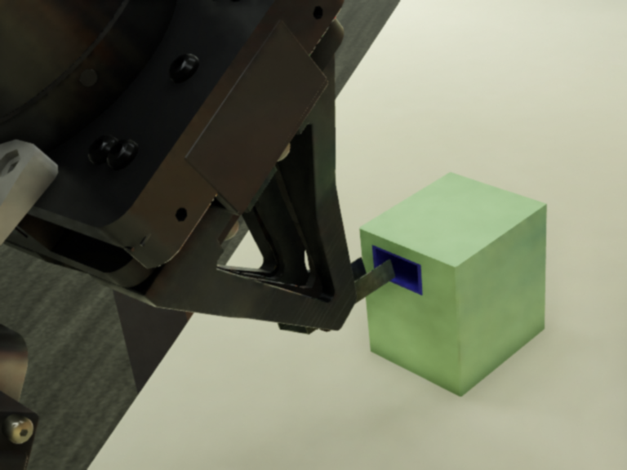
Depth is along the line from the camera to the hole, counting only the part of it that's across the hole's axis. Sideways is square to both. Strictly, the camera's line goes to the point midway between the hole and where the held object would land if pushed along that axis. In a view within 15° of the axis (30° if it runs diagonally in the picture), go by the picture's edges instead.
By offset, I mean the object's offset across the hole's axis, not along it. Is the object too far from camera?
Yes

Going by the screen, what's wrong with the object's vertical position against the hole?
It's high

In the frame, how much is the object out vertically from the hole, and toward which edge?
4 mm, toward the top edge

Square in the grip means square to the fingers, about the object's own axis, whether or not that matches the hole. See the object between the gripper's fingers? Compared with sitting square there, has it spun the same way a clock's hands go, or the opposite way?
It has spun the opposite way to a clock's hands, by 10°.

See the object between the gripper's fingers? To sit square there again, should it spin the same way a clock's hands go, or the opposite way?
It should spin the same way as a clock's hands, by 10°.

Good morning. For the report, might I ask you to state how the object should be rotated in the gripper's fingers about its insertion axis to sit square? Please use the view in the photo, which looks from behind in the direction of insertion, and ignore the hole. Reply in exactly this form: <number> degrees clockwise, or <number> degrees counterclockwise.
10 degrees clockwise

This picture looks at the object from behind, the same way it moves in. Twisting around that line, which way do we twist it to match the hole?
Clockwise.
